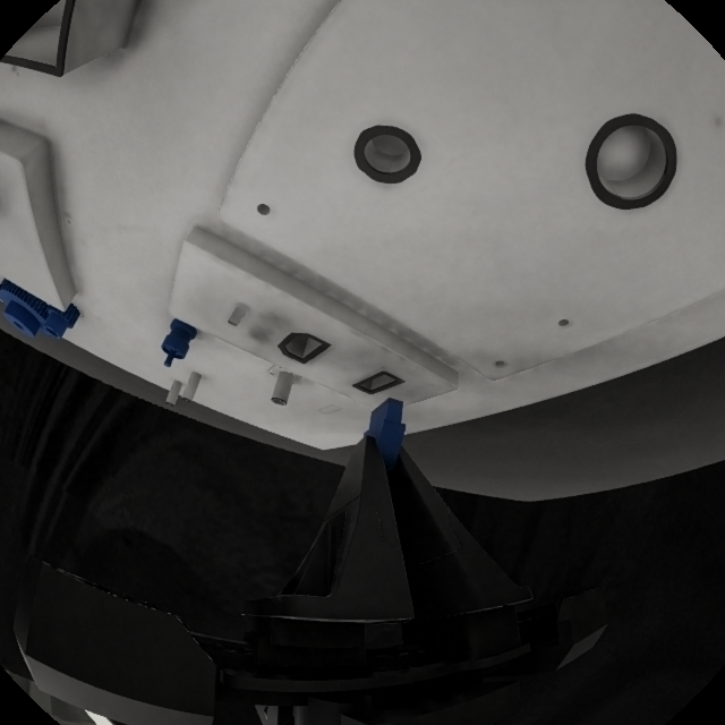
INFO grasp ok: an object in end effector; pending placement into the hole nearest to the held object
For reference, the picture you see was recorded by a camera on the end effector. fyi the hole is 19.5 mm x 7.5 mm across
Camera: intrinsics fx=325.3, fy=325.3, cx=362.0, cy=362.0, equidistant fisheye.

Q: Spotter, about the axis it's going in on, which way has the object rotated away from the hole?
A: Counterclockwise
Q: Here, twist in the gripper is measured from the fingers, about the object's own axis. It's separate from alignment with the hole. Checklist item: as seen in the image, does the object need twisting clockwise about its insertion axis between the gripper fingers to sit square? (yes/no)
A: Yes
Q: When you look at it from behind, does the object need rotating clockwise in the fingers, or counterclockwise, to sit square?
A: clockwise
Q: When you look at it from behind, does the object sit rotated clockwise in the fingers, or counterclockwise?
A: counterclockwise
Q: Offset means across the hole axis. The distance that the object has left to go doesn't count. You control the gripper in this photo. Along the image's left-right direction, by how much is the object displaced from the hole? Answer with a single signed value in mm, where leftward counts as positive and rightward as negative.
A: -5.5 mm
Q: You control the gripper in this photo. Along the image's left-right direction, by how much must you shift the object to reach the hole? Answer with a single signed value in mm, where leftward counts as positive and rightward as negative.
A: +5.5 mm
